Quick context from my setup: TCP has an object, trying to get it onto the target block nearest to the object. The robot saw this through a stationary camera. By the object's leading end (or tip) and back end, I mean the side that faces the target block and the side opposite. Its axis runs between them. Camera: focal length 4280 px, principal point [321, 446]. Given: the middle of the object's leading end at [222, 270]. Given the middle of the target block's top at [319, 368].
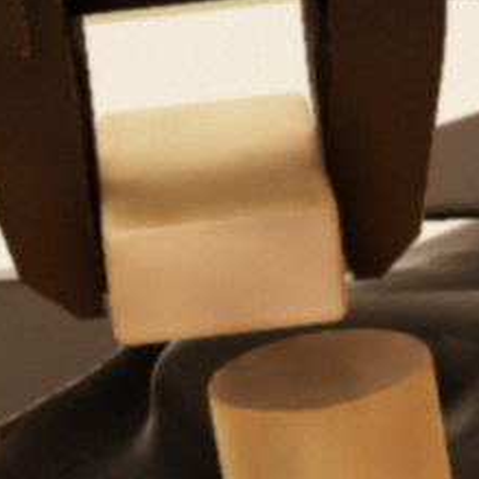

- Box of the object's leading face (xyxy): [107, 198, 349, 350]
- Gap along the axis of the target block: 12.1 mm
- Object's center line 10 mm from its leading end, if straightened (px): [209, 198]
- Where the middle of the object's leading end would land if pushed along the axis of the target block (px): [237, 357]

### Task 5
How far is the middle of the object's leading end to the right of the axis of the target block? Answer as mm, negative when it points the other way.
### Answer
-10.2

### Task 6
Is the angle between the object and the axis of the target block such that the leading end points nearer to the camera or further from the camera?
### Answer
Nearer

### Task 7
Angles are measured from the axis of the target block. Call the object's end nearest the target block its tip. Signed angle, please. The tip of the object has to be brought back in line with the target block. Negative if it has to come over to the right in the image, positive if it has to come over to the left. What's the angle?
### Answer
-3°

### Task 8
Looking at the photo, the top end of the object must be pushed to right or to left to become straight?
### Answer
left

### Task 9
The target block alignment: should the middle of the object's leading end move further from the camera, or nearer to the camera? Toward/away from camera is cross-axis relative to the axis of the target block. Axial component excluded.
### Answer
Nearer

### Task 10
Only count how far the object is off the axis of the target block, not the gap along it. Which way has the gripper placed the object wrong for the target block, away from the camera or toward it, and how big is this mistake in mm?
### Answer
Away from the camera, 9.8 mm.
